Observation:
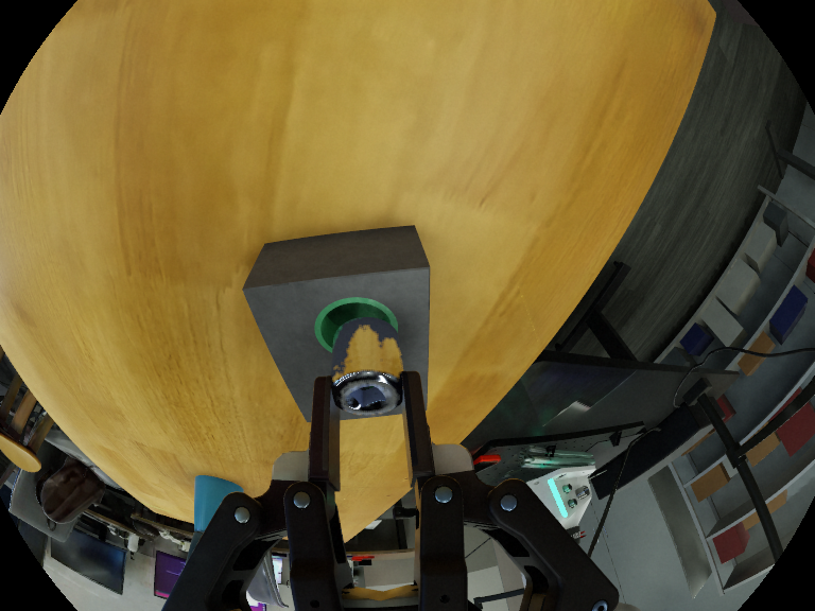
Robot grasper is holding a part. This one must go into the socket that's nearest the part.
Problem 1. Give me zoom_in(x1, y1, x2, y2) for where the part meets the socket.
zoom_in(290, 260, 450, 420)
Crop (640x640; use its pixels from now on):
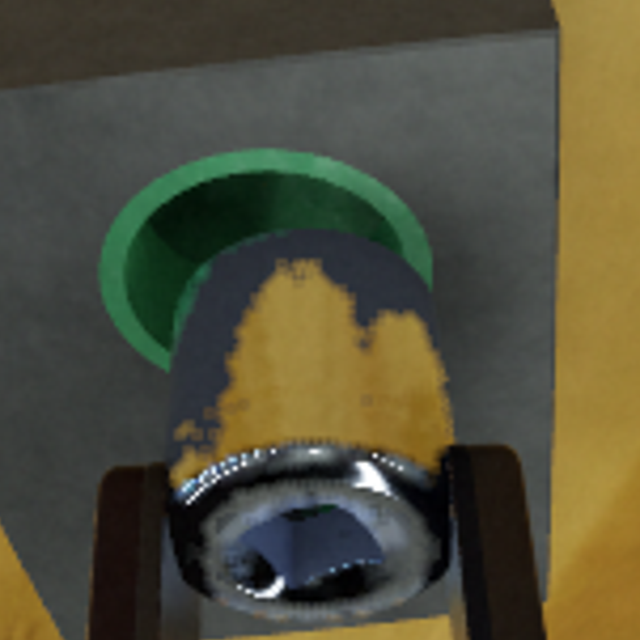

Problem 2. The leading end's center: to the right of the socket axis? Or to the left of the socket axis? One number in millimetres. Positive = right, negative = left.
4.1

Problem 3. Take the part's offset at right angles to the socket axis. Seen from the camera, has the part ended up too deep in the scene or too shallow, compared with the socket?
Too shallow

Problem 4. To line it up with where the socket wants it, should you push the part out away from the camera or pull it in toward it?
Push out

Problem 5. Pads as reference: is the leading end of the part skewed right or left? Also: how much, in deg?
Left, 0.6 degrees
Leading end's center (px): [306, 325]
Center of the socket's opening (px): [266, 283]
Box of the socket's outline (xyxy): [123, 171, 407, 378]
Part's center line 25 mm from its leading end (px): [312, 524]
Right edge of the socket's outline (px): [408, 278]
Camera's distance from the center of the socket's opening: 13.4 cm
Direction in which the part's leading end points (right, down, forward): [-0.11, -0.63, 0.77]
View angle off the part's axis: 45.3 degrees
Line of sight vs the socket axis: 43.5 degrees
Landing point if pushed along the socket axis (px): [303, 271]
